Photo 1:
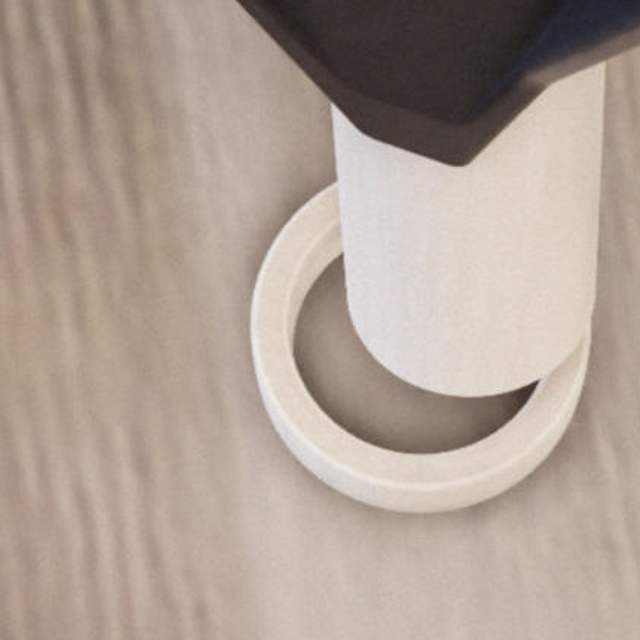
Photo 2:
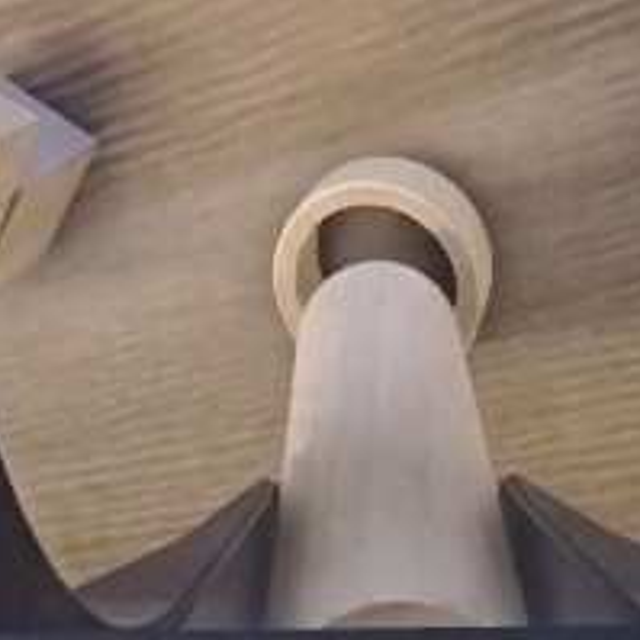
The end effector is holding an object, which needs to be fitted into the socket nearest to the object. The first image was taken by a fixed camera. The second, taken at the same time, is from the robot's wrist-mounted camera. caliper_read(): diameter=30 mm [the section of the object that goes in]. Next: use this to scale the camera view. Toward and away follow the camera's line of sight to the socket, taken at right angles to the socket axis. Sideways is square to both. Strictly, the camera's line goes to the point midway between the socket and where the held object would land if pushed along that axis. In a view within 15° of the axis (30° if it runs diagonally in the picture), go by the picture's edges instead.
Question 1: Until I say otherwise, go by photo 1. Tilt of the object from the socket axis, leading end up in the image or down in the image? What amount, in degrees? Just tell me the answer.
Down, 15.7°
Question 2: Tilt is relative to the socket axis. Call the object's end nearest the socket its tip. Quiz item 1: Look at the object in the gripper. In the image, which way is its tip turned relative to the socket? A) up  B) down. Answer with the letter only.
B
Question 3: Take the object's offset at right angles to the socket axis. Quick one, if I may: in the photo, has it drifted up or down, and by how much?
Up, 1.9 mm
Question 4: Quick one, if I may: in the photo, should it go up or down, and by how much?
Down, 1.9 mm
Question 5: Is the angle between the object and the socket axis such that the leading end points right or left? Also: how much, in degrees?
Right, 1.2°
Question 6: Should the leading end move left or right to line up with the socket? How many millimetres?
Left, 6.1 mm
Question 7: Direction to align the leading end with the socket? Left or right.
Left
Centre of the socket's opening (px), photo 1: (419, 322)
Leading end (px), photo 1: (470, 288)
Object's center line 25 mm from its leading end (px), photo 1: (469, 177)
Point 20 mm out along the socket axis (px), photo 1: (420, 281)
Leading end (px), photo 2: (378, 341)
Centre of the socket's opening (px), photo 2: (373, 287)
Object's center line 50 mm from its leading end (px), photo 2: (387, 502)
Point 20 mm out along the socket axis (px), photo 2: (346, 339)
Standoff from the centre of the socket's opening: 9.4 mm
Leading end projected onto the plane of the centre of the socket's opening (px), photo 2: (389, 317)
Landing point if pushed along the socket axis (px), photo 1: (469, 307)
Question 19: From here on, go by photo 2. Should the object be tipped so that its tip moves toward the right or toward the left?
Its tip should move toward the right.
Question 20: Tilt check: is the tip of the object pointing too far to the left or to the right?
left
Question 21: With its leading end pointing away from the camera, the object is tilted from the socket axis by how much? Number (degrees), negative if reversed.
10.7
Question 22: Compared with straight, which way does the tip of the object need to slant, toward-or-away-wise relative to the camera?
Toward the camera
